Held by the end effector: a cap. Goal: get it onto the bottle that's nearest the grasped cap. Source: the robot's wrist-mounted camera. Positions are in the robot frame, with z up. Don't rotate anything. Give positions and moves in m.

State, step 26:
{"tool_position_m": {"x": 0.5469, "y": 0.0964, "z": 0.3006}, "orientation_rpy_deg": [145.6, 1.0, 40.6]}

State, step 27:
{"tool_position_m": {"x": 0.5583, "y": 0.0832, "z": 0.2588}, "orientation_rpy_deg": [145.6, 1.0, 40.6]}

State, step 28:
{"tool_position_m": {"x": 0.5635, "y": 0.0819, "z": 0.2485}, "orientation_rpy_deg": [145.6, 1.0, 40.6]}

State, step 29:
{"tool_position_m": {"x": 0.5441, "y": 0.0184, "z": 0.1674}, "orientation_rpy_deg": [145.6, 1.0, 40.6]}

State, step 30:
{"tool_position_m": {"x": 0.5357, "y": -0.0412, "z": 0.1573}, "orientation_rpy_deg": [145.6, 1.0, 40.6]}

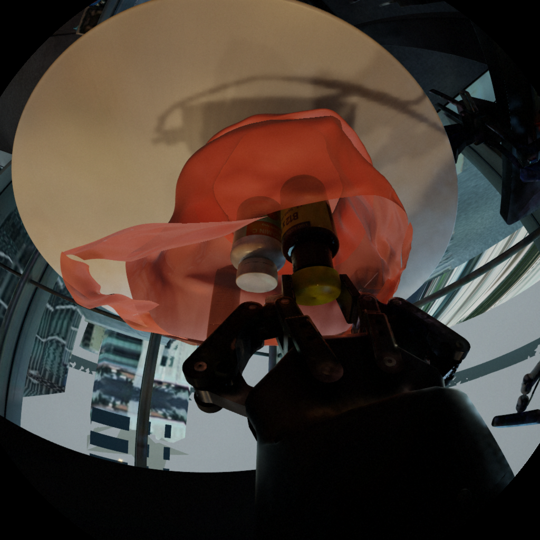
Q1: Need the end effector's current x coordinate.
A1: 0.5357 m
